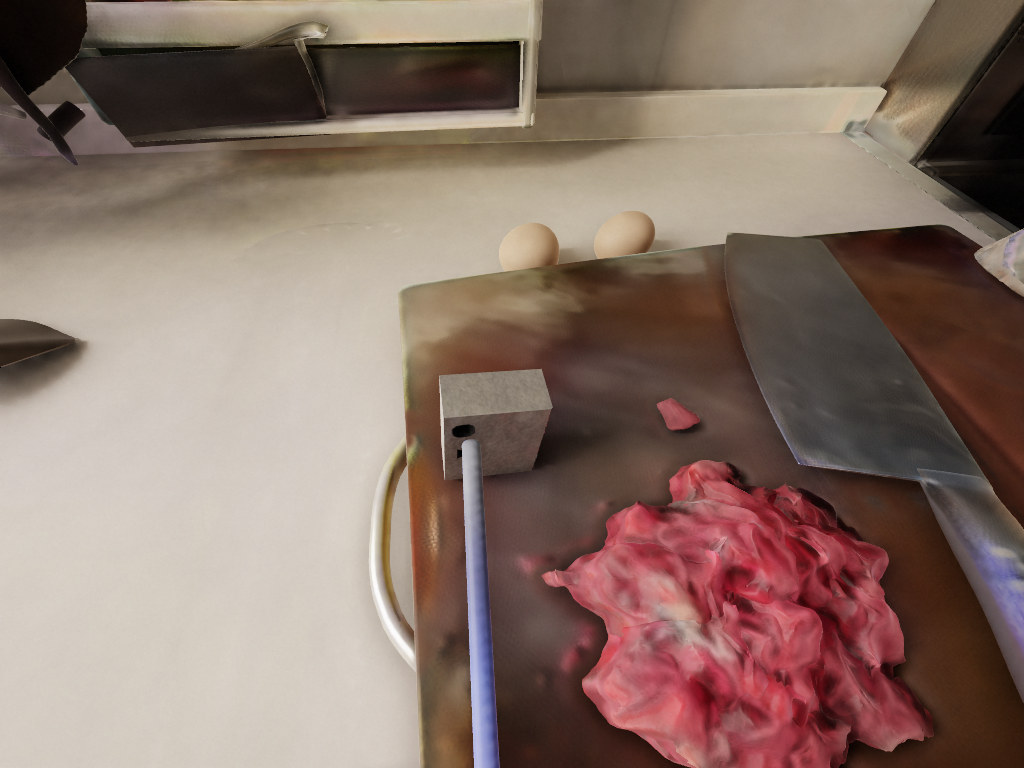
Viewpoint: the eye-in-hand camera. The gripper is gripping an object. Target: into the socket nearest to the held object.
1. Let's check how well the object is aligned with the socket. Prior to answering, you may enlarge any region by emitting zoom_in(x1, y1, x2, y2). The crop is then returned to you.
zoom_in(420, 390, 540, 510)
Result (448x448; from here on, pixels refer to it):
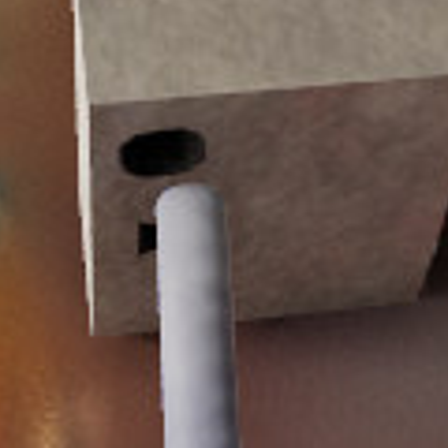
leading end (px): (190, 194)
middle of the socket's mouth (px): (162, 153)
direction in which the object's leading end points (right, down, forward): [-0.10, -0.85, 0.51]
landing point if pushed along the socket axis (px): (183, 141)
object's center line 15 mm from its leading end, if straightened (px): (209, 332)
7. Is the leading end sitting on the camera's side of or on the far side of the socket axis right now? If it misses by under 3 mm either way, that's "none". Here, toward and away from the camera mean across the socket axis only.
none
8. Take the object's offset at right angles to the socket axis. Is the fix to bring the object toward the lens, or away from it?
Away from the lens, 1.7 mm.
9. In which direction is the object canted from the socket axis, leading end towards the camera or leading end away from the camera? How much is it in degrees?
7 degrees towards
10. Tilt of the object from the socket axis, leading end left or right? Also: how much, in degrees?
5 degrees right
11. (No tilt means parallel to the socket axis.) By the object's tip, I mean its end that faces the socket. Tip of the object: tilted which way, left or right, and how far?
5° to the right
